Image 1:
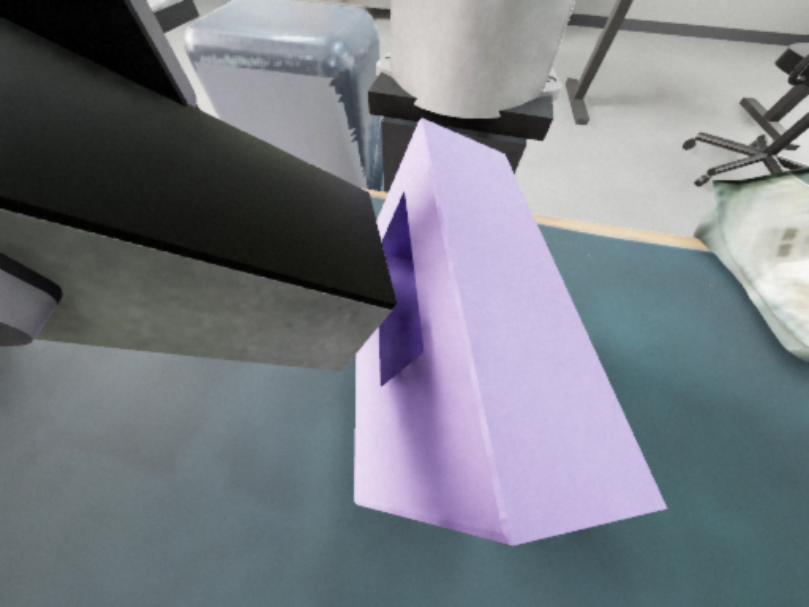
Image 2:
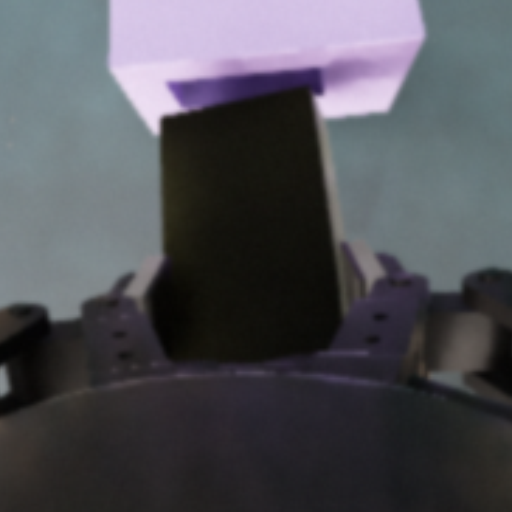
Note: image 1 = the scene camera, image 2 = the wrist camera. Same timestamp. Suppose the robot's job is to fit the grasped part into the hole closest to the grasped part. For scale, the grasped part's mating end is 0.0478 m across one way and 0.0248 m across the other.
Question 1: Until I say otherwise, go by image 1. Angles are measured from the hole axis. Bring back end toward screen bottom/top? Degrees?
Toward screen bottom, 7.1°

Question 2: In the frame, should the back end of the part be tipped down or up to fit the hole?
down

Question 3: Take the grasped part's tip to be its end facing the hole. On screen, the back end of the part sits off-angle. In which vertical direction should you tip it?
Down

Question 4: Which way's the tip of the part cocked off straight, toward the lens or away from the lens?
Away

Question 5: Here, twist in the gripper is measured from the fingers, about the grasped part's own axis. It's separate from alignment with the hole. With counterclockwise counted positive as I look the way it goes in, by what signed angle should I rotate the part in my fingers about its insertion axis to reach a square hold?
-13.7°

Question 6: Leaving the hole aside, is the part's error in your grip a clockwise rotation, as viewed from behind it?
No

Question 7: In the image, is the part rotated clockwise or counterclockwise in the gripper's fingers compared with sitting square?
counterclockwise

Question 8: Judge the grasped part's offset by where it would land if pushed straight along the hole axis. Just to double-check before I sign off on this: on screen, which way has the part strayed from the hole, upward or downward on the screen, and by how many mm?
Upward, 2 mm

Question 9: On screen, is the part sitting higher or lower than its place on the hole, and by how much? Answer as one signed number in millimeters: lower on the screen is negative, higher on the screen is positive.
+2 mm

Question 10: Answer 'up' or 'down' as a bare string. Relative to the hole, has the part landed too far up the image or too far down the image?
up

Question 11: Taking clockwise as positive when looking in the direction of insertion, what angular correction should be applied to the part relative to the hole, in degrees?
13.8°

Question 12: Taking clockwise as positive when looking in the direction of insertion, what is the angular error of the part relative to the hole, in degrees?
-13.8°
